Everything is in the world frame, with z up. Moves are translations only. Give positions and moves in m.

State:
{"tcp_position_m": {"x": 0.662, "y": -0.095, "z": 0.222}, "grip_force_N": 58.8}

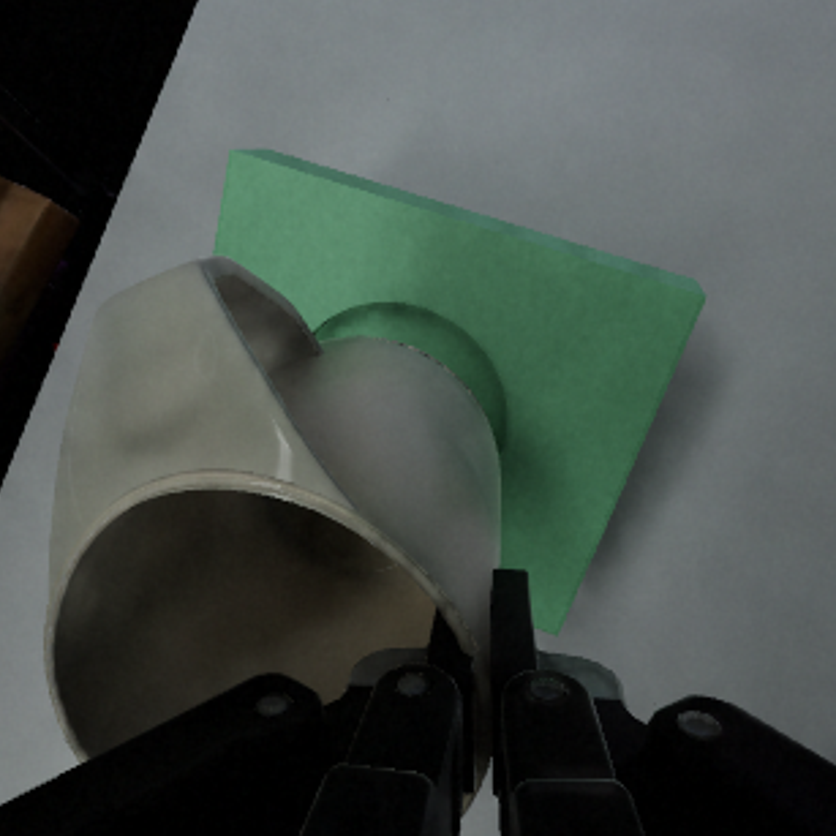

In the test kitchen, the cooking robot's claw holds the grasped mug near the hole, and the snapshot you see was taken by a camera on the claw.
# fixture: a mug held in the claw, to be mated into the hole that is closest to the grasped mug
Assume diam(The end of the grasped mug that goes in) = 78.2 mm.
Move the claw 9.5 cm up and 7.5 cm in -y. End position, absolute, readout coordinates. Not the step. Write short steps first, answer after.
Now at {"x": 0.662, "y": -0.095, "z": 0.222}
Move by {"x": 0.000, "y": -0.075, "z": 0.095}
x: 0.662 + 0.000 = 0.662
y: -0.095 - 0.075 = -0.170
z: 0.222 + 0.095 = 0.317
Final answer: {"x": 0.662, "y": -0.170, "z": 0.317}
